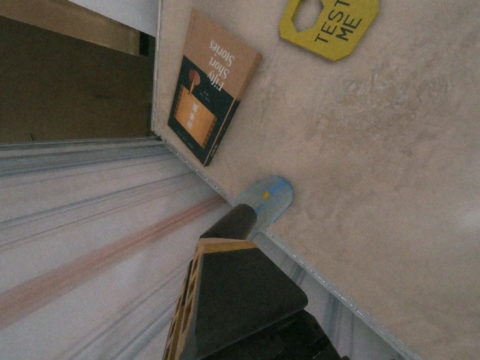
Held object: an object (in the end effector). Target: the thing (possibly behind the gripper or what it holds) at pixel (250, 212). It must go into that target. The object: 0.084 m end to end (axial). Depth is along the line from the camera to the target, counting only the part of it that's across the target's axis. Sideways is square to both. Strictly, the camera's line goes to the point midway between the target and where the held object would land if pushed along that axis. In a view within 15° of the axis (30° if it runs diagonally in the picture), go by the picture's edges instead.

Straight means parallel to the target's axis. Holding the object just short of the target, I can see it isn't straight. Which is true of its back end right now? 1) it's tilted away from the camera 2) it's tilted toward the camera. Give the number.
2
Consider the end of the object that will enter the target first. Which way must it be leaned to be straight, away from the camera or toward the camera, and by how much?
Toward the camera, 13.9°
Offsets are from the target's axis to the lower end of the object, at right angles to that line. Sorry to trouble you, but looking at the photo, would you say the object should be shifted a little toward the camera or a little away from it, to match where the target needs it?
toward
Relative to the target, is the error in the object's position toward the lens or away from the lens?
Away from the lens
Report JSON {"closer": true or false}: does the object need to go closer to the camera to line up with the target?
{"closer": true}
